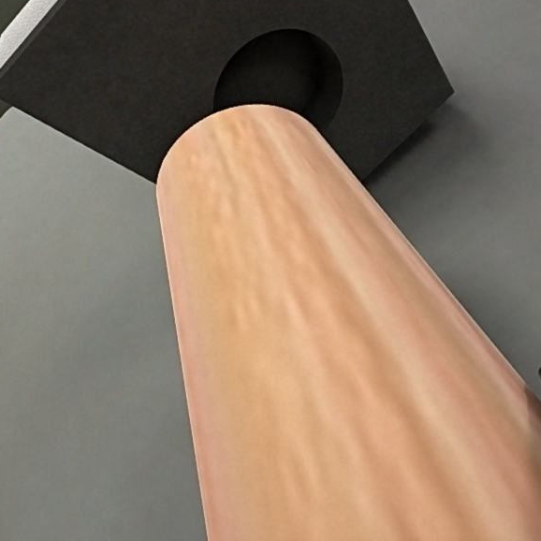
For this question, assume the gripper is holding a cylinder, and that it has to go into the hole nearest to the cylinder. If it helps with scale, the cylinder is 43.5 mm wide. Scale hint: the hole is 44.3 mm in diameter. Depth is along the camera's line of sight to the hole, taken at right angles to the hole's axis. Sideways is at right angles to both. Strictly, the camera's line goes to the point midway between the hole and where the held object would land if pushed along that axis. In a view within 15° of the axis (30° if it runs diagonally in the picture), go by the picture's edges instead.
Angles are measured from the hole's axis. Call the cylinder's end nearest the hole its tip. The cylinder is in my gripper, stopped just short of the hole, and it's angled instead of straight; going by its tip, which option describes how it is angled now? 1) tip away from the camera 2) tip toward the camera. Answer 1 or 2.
1
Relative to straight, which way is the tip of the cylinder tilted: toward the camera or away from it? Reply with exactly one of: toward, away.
away
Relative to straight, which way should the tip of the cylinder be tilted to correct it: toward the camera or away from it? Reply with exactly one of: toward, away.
toward
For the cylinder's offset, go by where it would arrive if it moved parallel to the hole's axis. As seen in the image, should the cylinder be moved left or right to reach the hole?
Right
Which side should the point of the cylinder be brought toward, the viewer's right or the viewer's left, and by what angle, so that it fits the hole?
The viewer's left, 3°
